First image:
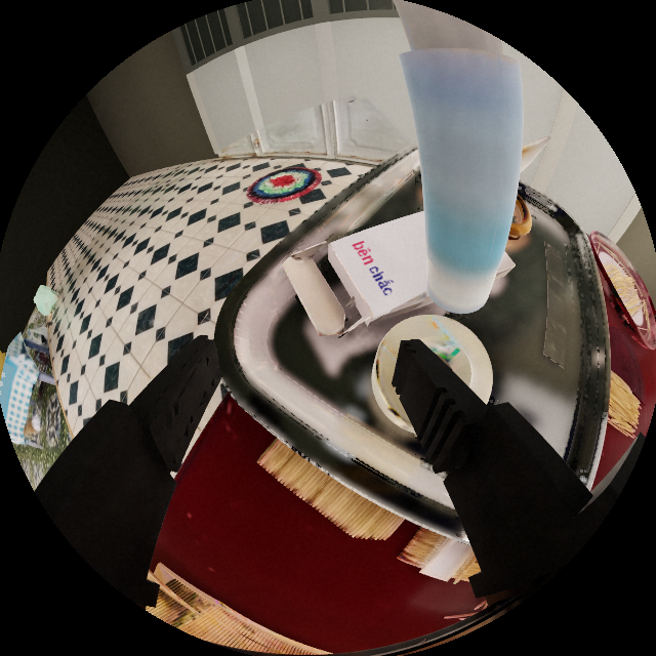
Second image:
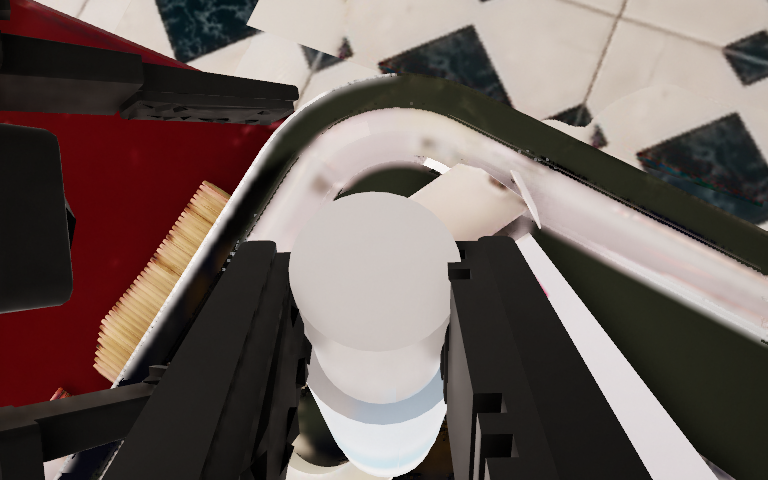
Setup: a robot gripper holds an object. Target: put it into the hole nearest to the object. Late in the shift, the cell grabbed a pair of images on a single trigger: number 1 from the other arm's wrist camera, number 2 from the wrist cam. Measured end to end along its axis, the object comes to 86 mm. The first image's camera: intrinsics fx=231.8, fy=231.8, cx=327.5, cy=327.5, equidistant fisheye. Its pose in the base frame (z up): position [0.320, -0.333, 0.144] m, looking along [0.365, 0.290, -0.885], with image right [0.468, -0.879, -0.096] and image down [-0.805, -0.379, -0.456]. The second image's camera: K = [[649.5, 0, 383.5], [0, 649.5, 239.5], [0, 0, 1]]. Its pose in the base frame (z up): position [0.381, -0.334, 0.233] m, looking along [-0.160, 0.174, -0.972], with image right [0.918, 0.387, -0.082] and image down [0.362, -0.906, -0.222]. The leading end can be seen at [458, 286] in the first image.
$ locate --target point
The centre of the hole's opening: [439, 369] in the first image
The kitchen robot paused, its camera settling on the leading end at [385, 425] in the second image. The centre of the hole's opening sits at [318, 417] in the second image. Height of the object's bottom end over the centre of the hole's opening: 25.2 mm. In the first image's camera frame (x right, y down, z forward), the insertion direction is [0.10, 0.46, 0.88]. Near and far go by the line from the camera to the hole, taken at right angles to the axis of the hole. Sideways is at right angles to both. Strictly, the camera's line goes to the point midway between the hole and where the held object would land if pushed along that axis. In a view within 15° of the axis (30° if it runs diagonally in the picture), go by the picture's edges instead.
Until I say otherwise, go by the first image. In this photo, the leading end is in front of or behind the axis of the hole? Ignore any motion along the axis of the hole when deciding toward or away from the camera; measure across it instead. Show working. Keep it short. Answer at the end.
Leading end at [458, 286], hole at [439, 369]
Gap along the axis ≈ 25.2 mm
Pushed straight in, it lands at [435, 323]
Its miss has a component of 32.1 px away from the viewer
Scale that way ≈ 2.22 px/mm
Offset = 32.1 / 2.22 = 14.5 mm
Answer: Behind
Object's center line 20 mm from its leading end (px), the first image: [466, 235]
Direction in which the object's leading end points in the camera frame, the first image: [0.31, 0.51, 0.80]
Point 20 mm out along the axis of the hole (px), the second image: [302, 420]
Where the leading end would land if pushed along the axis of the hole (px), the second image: [393, 419]
